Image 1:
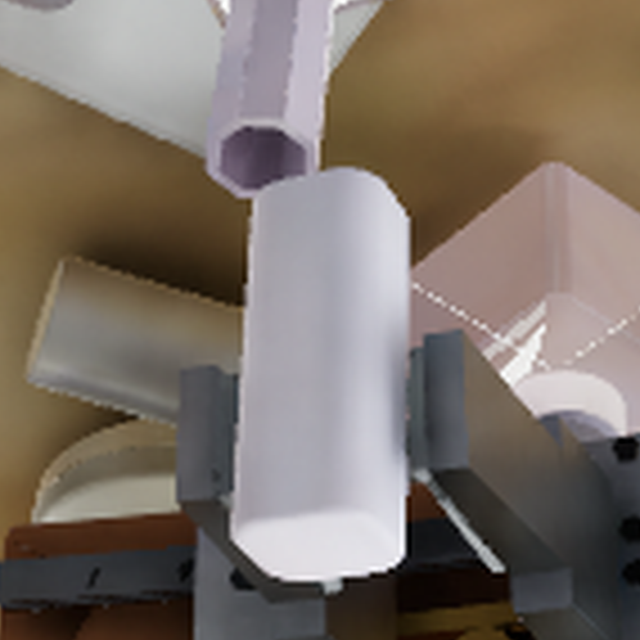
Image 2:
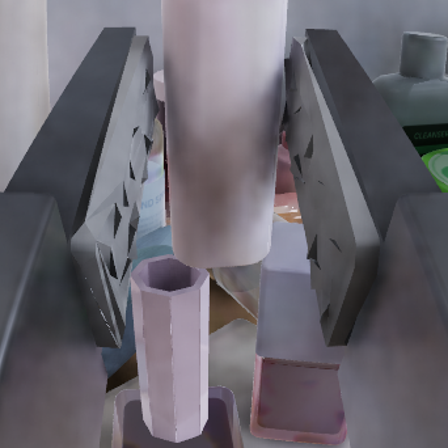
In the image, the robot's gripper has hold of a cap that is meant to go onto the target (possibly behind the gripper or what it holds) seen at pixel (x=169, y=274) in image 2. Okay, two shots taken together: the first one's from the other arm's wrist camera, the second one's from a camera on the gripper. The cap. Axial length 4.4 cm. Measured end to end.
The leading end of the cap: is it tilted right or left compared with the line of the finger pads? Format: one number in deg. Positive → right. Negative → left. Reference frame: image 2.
0
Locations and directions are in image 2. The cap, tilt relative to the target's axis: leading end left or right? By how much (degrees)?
1° right
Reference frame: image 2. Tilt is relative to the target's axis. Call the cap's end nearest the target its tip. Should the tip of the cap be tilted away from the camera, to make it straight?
No
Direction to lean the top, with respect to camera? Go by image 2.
Away from the camera.
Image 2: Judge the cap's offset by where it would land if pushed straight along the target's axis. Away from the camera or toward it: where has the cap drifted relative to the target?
Toward it
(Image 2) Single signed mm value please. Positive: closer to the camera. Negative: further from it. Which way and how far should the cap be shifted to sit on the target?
-2.2
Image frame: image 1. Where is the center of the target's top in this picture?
(261, 159)
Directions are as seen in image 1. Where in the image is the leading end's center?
(330, 211)
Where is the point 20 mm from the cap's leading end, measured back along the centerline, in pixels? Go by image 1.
(325, 358)
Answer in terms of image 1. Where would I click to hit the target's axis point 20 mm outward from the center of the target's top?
(244, 279)
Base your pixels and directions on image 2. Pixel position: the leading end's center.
(219, 236)
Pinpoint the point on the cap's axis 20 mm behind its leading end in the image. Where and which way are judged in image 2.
(220, 131)
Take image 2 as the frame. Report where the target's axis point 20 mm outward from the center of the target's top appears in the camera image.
(167, 171)
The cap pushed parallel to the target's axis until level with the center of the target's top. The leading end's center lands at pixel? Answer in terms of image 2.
(218, 280)
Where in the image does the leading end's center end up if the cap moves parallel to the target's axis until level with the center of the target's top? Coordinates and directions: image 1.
(335, 158)
